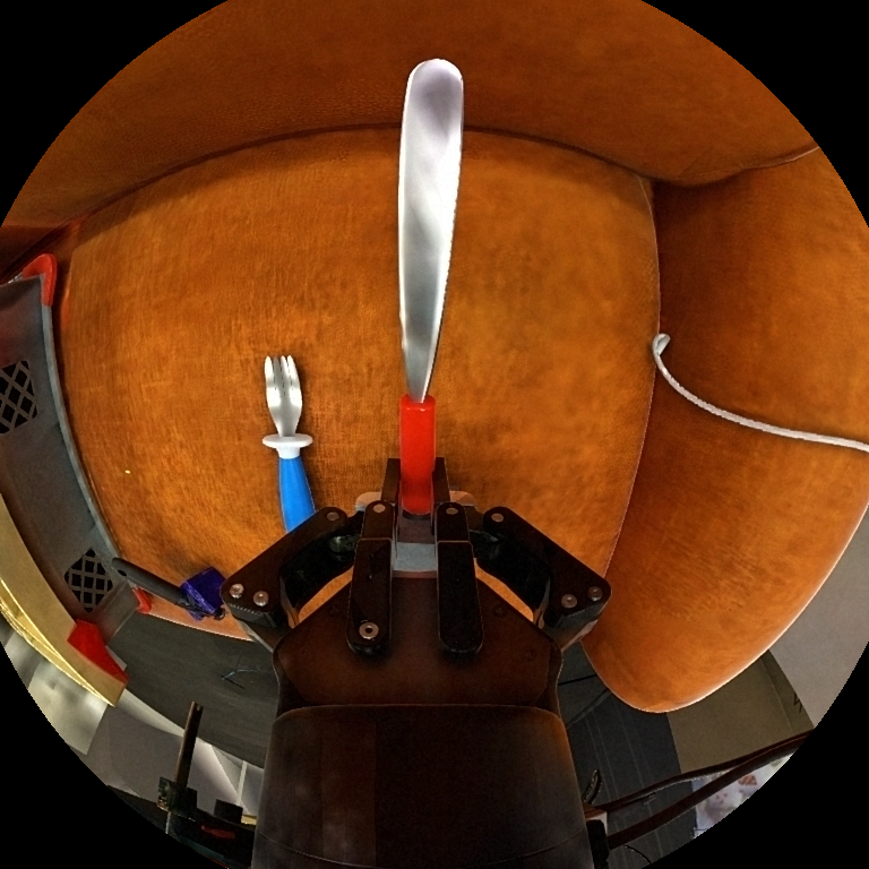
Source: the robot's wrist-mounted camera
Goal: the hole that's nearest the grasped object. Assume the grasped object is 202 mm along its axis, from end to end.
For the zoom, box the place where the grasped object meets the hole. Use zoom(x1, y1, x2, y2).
zoom(360, 370, 520, 530)
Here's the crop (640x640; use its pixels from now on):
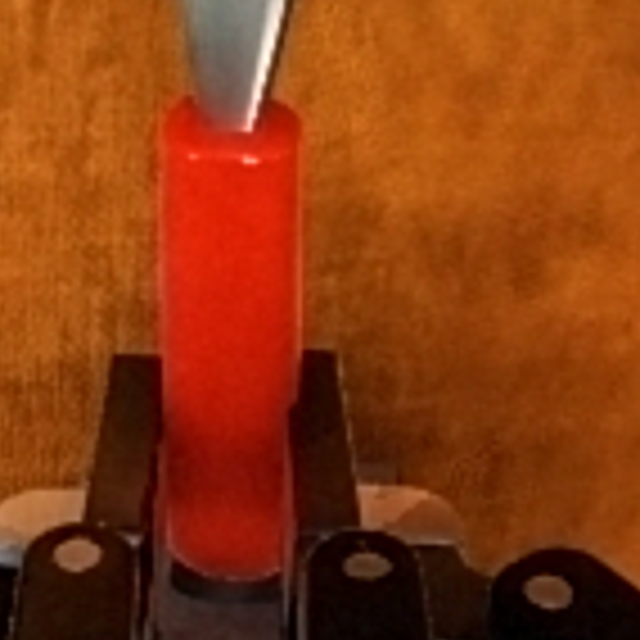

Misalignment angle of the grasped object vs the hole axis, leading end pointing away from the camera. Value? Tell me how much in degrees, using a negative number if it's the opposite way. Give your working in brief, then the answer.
If it were straight, the grasped object would be seen about 52° from end-on
It's seen about 33° from end-on
Its rear end leans 52 - 33 = 19° nearer to the camera, so its leading end points further from the camera
=> 19

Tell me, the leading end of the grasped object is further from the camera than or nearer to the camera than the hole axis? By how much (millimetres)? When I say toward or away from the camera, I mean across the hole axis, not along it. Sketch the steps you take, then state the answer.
Leading end at [231, 563], hole at [232, 577]
Gap along the axis ≈ 2.3 mm
Pushed straight in, it lands at [231, 576]
Its miss has a component of 1.0 px further from the camera
Scale that way ≈ 4.3 px/mm
Offset = 1.0 / 4.3 = 0.2 mm
=> 0.2 mm further

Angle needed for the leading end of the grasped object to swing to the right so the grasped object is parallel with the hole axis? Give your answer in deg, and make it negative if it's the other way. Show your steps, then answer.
Leading end at [231, 563]
50 mm back along its center line: [232, 327]
If it were straight, that would be at [228, 248]
The difference has a component of 3.4 px to the right
At about 8.24 px/mm, that's 3.4 / 8.24 = 0.4 mm
Its rear end leans asin(0.4 / 50) = 0° that way
=> 0
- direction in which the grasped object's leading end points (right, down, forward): [-0.04, 0.72, 0.69]
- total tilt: 19 deg
